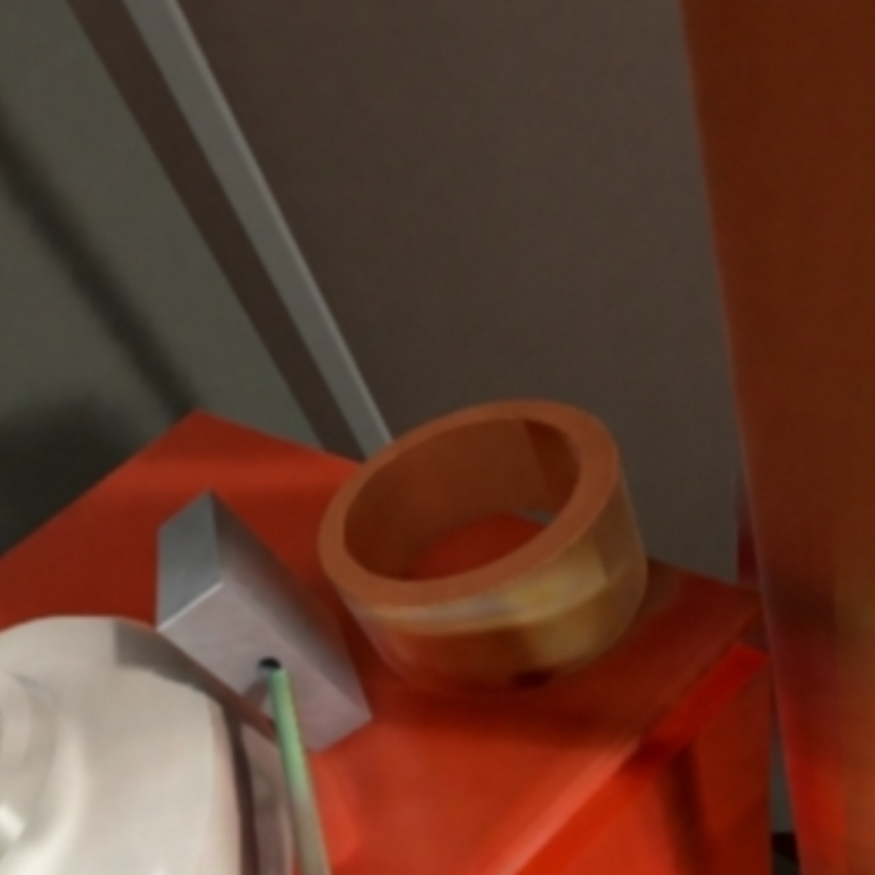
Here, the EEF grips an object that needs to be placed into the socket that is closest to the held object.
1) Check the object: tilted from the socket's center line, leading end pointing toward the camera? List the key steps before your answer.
If it were straight, the object would be seen about 45° from end-on
It's seen about 58° from end-on
Its back end leans 58 - 45 = 13° away from the camera, so its leading end points toward the camera
=> Yes

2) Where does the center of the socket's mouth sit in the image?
[268, 667]

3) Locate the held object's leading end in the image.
[279, 676]

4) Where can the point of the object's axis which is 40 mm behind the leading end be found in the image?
[305, 817]

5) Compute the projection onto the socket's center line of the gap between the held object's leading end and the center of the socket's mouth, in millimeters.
6.6 mm

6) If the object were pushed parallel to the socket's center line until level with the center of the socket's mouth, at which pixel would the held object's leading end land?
[276, 660]
